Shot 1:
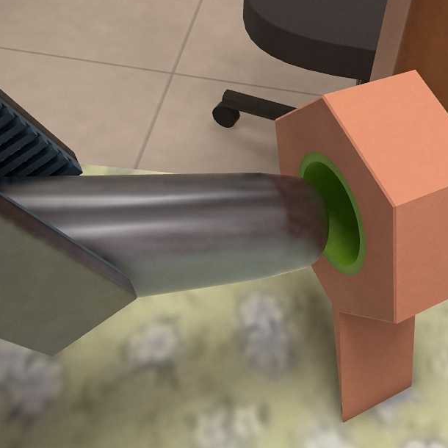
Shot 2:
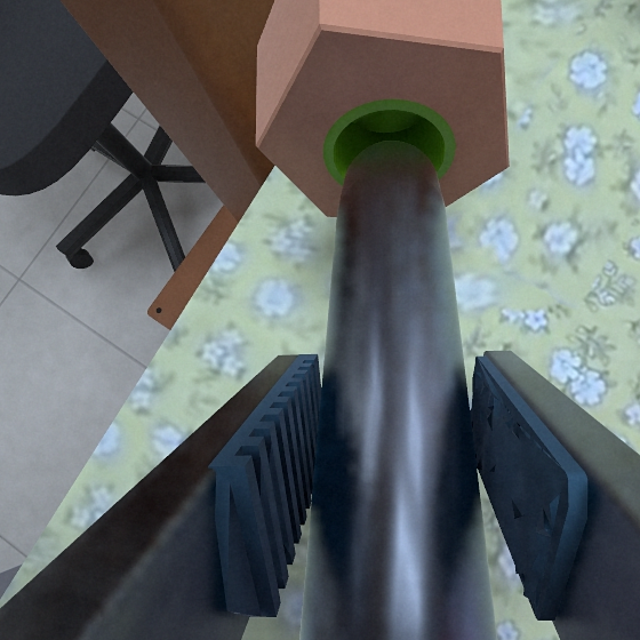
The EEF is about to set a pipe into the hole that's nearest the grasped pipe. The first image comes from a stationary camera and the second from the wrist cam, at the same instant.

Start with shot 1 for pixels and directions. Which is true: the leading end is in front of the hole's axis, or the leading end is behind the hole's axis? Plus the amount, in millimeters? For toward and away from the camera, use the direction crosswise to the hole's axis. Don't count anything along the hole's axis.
in front, 1.7 mm
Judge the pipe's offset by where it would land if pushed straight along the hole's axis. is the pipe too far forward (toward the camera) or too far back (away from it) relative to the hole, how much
too far forward, 1.7 mm
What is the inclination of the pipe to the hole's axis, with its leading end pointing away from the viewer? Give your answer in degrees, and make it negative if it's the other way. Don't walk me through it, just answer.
17.5
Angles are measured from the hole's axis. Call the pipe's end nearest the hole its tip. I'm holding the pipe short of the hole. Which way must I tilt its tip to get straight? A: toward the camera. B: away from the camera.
A
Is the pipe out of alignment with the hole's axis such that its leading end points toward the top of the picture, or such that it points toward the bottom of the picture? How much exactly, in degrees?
down, 12.1°
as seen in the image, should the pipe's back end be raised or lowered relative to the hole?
it should be lowered.
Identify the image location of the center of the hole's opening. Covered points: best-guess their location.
(329, 214)
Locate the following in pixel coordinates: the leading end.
(300, 222)
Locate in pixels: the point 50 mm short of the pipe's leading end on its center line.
(155, 234)
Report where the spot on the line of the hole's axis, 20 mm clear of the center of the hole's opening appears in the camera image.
(275, 233)
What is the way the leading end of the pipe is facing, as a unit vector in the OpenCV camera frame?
[0.75, -0.02, 0.67]
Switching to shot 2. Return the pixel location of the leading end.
(390, 187)
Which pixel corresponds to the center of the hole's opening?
(388, 158)
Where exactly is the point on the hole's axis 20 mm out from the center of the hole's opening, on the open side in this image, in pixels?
(390, 216)
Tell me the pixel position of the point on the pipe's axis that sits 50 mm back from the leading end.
(392, 313)
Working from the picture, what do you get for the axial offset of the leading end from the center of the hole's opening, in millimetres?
11.3 mm
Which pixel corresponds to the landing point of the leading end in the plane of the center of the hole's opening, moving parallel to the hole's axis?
(389, 154)
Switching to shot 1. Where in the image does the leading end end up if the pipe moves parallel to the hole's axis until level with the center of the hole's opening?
(330, 211)
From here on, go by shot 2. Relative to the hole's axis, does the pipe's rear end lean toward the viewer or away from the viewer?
toward
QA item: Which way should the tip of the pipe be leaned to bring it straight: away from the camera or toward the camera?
The tip should be leaned 21.1° toward the camera.
